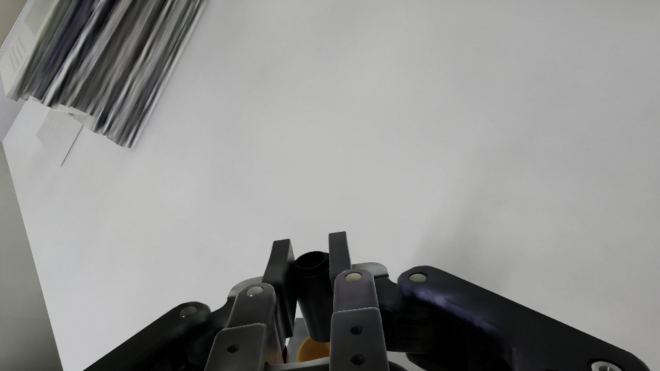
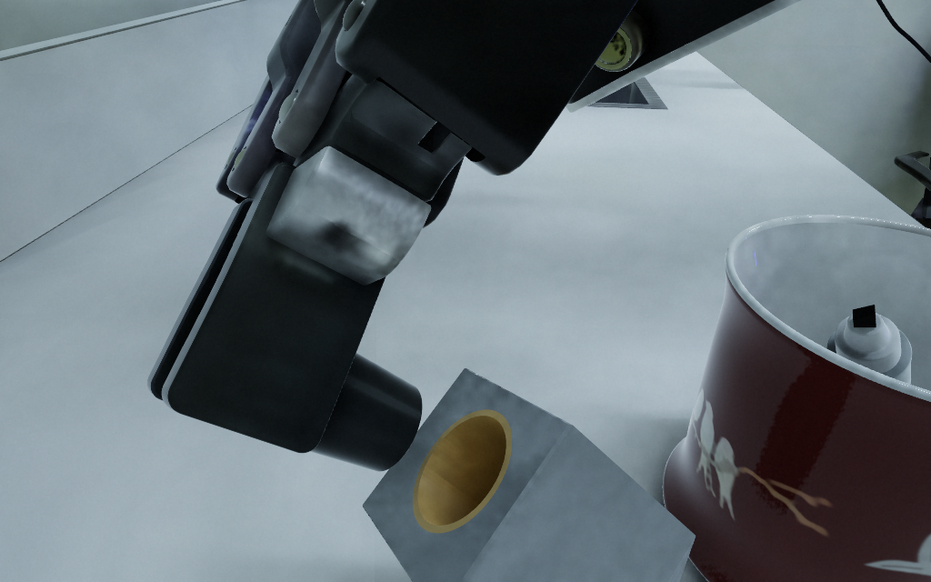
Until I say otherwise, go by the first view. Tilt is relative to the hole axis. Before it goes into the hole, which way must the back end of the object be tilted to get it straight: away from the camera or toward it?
The back end must be tilted 11.0° toward the camera.

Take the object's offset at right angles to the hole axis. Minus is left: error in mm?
4.6 mm

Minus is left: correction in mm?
-4.6 mm
